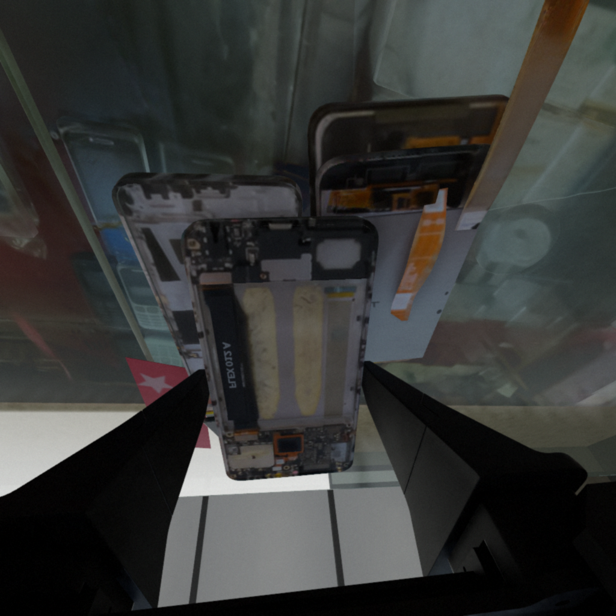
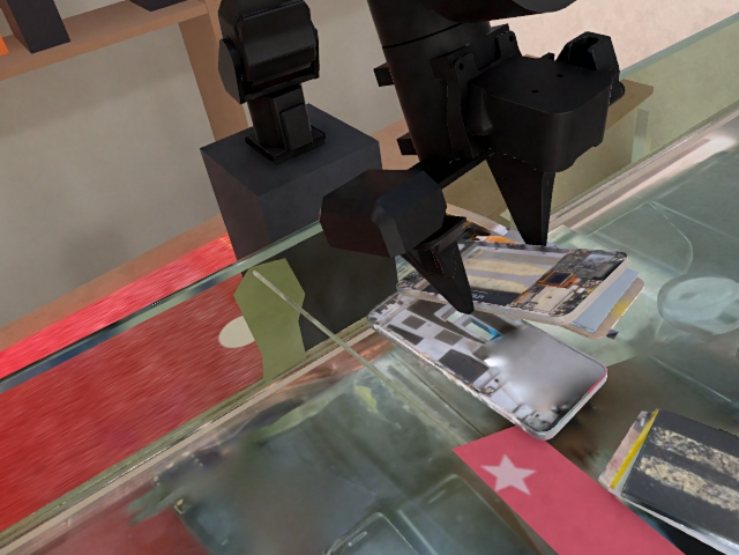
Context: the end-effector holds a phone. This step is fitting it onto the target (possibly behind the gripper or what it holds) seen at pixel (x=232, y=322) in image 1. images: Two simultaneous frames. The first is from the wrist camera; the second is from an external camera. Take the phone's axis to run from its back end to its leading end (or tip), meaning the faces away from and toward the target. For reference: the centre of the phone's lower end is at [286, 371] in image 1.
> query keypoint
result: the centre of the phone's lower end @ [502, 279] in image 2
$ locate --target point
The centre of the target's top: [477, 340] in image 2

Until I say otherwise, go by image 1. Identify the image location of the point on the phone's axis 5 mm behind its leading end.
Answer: [287, 379]
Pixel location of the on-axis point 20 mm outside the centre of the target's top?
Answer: [228, 355]
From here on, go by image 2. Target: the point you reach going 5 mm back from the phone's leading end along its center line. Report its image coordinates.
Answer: [500, 273]
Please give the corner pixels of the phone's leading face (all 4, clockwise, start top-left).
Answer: [393, 295], [457, 245], [634, 261], [567, 328]
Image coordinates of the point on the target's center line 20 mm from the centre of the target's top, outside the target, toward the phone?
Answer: [476, 317]
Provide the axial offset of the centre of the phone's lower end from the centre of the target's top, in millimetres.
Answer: 31 mm
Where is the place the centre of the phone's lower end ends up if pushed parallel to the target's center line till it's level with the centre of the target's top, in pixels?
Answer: [502, 316]
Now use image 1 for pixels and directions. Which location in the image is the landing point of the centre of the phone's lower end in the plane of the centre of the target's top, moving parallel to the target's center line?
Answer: [284, 319]
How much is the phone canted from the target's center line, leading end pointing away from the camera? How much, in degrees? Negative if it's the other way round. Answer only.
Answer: 19
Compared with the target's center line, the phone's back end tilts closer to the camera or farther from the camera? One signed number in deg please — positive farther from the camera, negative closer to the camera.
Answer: -19
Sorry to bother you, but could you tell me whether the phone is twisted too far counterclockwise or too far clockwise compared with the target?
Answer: Counterclockwise
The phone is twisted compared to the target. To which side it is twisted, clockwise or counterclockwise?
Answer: Counterclockwise
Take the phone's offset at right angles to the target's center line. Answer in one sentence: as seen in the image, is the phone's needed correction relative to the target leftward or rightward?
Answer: Its needed correction is leftward.
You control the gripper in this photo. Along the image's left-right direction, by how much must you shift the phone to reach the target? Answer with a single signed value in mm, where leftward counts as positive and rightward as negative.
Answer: +27 mm
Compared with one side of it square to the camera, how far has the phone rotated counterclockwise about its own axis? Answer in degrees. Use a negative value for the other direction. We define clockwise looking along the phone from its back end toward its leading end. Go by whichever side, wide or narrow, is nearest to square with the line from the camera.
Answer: 0
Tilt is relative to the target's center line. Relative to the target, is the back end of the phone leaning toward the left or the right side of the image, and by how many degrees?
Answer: Toward the left side, 2 degrees
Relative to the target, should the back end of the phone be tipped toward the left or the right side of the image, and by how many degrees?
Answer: Toward the right side, 2 degrees
